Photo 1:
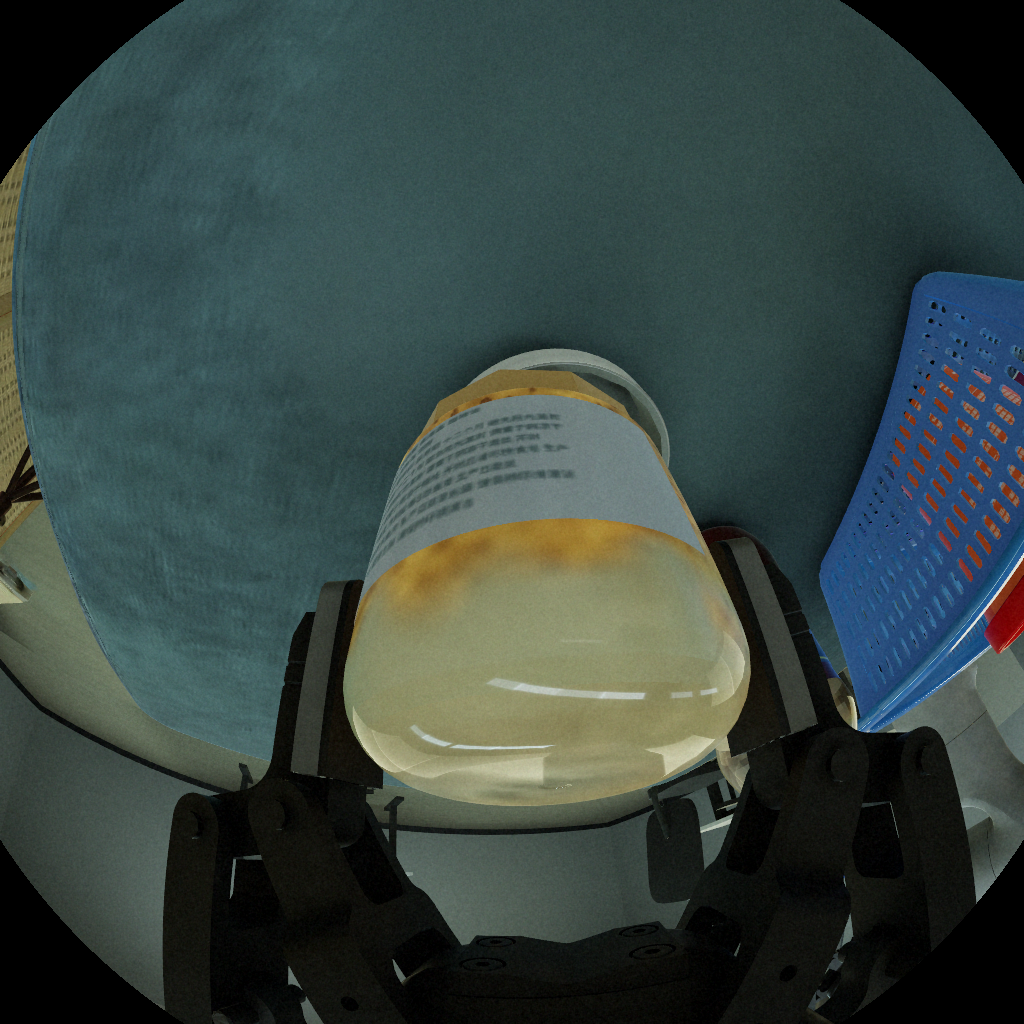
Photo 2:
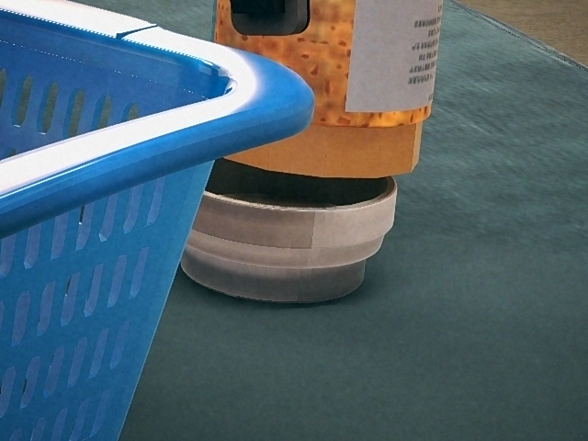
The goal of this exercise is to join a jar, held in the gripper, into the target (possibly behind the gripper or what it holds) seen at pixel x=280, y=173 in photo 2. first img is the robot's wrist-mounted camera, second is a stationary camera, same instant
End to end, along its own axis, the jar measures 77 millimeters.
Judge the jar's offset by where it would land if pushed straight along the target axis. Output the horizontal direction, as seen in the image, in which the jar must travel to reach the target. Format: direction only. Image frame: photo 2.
left
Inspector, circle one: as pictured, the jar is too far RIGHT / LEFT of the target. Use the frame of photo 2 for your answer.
Right
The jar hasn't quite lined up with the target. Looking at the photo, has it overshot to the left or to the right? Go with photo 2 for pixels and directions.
It has overshot to the right.
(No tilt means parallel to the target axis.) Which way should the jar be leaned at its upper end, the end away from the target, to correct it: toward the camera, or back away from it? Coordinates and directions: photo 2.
Toward the camera
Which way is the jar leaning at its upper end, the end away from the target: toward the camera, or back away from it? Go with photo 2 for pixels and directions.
Back away from it
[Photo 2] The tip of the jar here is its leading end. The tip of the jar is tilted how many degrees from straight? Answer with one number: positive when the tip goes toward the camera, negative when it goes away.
+4°
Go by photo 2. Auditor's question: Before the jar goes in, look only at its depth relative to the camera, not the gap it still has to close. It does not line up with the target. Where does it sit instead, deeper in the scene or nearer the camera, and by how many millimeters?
Deeper in the scene, 4.7 mm
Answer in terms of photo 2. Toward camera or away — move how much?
4.7 mm toward the camera.
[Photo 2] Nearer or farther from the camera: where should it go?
nearer
